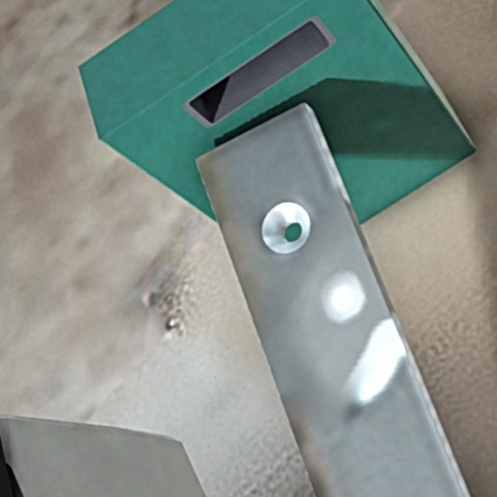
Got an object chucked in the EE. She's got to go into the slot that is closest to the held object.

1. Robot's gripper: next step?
Tilt the object's back end 14 degrees toward the camera, pivoting on its leading end. Turn it 3 degrees counterclockwise, as seen from its back end. Shift the object 5.4 mm right and 9.1 mm toward the camera. Then guide it straight in.
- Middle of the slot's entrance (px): (260, 73)
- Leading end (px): (253, 133)
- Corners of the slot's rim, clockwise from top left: (187, 103), (311, 19), (331, 44), (211, 124)
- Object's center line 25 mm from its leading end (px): (298, 250)
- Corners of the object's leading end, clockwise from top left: (193, 157), (304, 100), (313, 109), (204, 164)
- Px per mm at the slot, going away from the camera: 4.1
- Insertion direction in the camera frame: [-0.39, -0.76, 0.51]
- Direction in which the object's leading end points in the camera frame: [-0.38, -0.88, 0.29]
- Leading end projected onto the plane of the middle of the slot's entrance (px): (246, 116)
